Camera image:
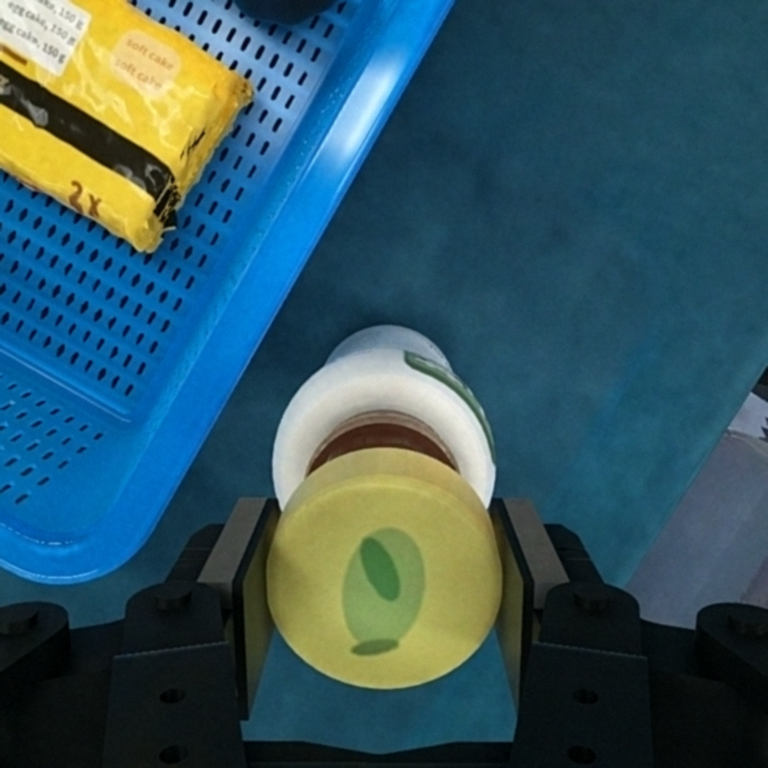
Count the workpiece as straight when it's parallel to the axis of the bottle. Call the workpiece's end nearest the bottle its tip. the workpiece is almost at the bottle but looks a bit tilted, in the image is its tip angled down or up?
its tip is angled up.
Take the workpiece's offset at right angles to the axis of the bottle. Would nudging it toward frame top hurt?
Yes
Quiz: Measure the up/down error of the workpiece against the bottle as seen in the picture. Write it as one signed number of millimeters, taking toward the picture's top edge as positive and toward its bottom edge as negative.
+4.5 mm
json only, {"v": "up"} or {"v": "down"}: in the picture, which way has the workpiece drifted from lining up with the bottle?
{"v": "up"}
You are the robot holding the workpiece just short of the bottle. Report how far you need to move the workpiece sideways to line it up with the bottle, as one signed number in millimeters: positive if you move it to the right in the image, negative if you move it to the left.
-1.1 mm
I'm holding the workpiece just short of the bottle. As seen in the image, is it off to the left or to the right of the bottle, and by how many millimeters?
To the right, 1.1 mm
